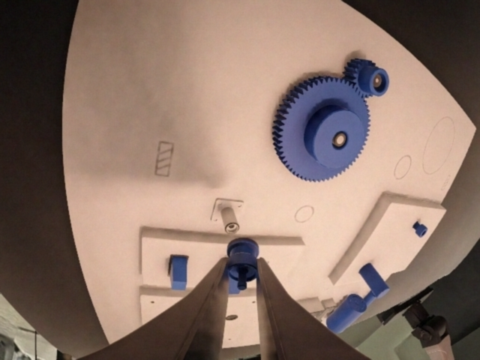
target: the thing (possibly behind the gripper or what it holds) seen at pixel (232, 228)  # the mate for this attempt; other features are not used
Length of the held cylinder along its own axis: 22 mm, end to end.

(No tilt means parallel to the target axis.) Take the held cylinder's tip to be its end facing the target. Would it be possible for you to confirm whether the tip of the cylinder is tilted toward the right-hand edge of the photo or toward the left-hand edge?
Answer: It is tilted toward the right-hand edge.
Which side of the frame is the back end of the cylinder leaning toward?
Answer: Left
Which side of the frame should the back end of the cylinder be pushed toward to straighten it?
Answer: Right
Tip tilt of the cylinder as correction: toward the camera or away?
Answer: As correction, the tip should be tilted 4.1° toward the camera.
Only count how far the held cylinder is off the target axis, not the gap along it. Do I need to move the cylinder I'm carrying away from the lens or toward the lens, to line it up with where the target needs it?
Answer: I need to move it away from the lens.
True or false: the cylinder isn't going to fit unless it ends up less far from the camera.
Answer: False
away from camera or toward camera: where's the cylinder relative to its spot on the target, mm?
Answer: toward camera, 9.5 mm
